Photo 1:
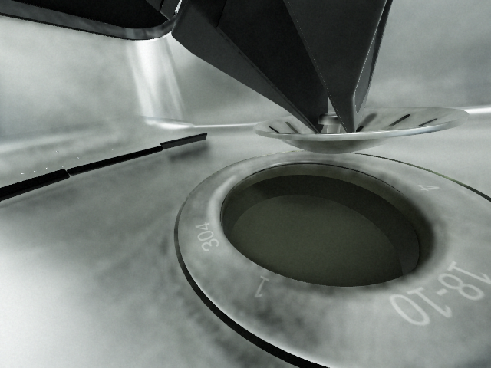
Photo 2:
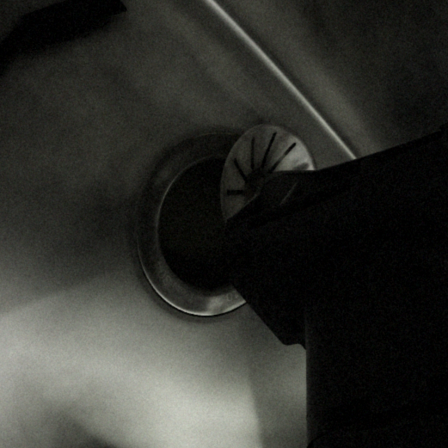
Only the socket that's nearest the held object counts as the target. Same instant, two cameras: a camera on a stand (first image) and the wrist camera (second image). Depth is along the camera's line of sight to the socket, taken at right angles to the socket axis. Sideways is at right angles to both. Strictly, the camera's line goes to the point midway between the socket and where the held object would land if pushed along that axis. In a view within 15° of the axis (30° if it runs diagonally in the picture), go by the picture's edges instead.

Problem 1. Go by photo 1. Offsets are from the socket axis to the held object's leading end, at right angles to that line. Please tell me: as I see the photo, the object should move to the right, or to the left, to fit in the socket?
To the left

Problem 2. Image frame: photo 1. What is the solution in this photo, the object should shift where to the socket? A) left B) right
A

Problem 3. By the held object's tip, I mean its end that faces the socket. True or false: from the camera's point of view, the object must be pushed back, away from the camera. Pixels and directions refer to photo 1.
False

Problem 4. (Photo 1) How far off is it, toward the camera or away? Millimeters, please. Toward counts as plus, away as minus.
-28.7 mm
